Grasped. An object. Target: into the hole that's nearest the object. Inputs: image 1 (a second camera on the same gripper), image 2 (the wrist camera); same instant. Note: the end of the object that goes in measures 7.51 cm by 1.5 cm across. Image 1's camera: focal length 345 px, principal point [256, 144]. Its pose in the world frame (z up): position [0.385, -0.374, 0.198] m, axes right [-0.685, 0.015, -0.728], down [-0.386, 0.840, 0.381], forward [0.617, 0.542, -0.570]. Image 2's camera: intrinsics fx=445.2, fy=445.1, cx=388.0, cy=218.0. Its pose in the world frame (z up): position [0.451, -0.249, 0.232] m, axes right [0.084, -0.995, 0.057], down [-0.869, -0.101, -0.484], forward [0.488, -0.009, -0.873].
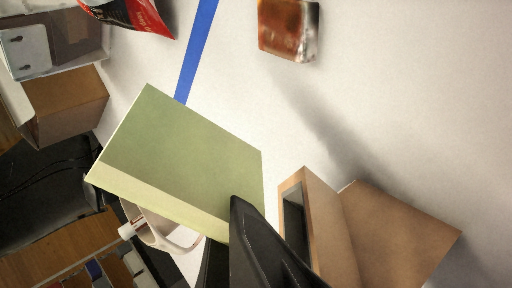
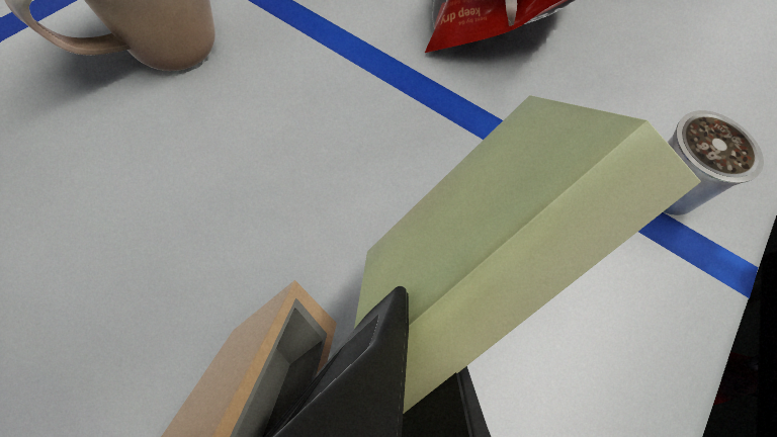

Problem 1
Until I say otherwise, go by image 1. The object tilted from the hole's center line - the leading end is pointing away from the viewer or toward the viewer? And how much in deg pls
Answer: 0°

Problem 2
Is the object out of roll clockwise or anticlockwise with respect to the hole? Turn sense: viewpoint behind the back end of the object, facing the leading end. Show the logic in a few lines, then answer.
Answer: Across its leading end, its midline runs from [246, 203] to [263, 187]
Matched to the hole, that would run from [246, 203] to [263, 188]
So it's rolled about 2° anticlockwise
Answer: anticlockwise

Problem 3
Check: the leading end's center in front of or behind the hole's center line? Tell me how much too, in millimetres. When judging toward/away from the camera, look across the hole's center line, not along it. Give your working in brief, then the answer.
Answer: Image 1: leading end at [255, 195], hole at [295, 235]
Image 2: leading end at [375, 316], hole at [286, 385]
Let g be the gap along the axis, d the offset away from image 1's camera, and s the offset downward in image 1
s ≈ -4.3 mm
In image 1 it looks 29.3 mm out along the axis: 0.82 g + 0.57 d + 0.01 s = 29.3
In image 2 it looks -0.2 mm across the axis (down is positive): -0.82 d - 0.57 s = -0.2
Solving: g = 33.5 mm, d = 3.2 mm
Answer: behind, 3.2 mm

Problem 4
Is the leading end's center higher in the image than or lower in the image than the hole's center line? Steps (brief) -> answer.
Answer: Leading end at [255, 195], hole at [295, 235]
Gap along the axis ≈ 33.3 mm
Pushed straight in, it lands at [297, 226]
Its miss has a component of 7.6 px toward the top of the picture
Scale that way ≈ 1.76 px/mm
Offset = 7.6 / 1.76 = 4.3 mm
Answer: higher

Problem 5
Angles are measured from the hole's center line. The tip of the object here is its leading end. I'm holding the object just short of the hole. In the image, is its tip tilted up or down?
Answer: Up

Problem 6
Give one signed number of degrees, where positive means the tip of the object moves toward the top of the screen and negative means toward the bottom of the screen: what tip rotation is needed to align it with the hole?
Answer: -5

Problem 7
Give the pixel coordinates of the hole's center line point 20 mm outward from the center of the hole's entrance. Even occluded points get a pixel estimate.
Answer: [270, 216]

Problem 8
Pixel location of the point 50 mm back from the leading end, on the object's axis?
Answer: [176, 147]

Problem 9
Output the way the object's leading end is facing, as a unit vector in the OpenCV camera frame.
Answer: [0.77, 0.53, 0.36]

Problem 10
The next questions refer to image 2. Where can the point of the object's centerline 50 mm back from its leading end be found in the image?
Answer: [507, 205]

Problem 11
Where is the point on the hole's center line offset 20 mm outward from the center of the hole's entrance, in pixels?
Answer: [336, 347]

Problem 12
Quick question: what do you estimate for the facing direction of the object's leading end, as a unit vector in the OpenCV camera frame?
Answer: [-0.72, 0.65, 0.24]

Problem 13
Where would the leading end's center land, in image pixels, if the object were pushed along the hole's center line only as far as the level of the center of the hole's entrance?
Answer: [293, 378]
